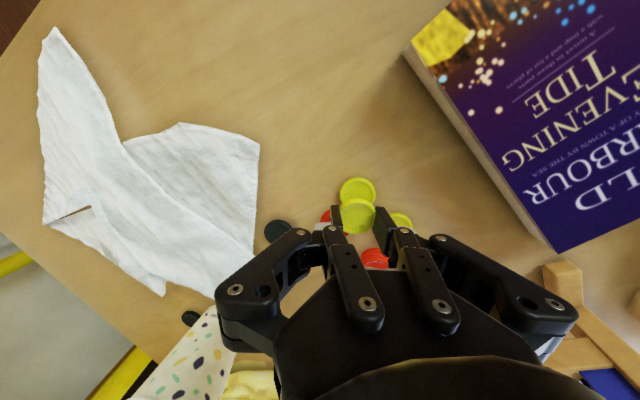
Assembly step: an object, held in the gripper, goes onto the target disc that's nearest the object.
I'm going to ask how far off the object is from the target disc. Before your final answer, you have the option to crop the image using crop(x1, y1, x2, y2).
crop(310, 150, 410, 250)
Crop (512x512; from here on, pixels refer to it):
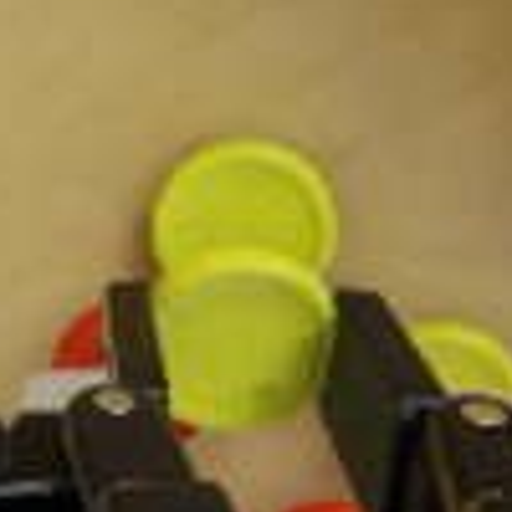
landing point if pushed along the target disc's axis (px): x=232, y=271
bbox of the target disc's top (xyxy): [150, 149, 336, 317]
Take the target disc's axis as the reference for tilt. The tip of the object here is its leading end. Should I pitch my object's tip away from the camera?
Yes.
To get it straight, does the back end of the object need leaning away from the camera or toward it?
Toward the camera
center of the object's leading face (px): x=233, y=332
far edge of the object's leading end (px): x=234, y=411
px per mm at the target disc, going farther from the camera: 5.3
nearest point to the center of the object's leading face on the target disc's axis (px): x=243, y=294
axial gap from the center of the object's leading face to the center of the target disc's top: 22.4 mm
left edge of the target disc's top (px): x=150, y=237
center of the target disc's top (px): x=242, y=236
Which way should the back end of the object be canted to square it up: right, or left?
It should be canted left.
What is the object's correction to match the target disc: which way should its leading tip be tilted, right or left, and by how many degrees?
Right, 6 degrees
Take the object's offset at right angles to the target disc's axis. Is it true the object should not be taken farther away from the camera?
Yes
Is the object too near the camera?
No
